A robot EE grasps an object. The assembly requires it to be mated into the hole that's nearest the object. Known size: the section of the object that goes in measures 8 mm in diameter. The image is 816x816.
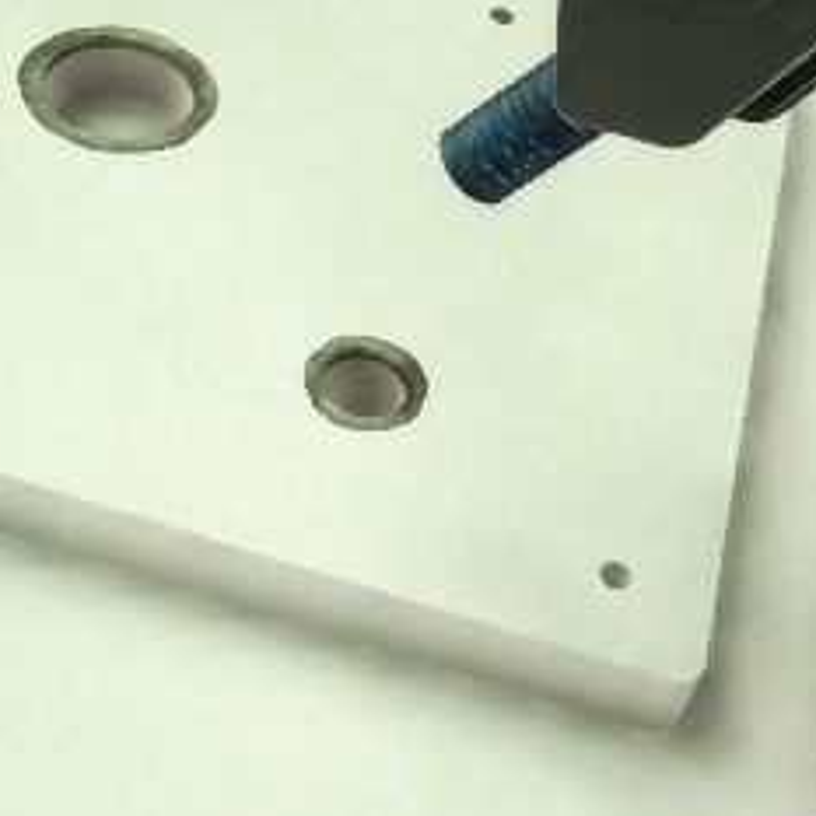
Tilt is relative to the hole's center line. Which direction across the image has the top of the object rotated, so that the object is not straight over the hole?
Right
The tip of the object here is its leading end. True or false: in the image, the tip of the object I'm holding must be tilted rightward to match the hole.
True
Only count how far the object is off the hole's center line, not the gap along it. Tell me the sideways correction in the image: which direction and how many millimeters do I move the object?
Left, 5 mm
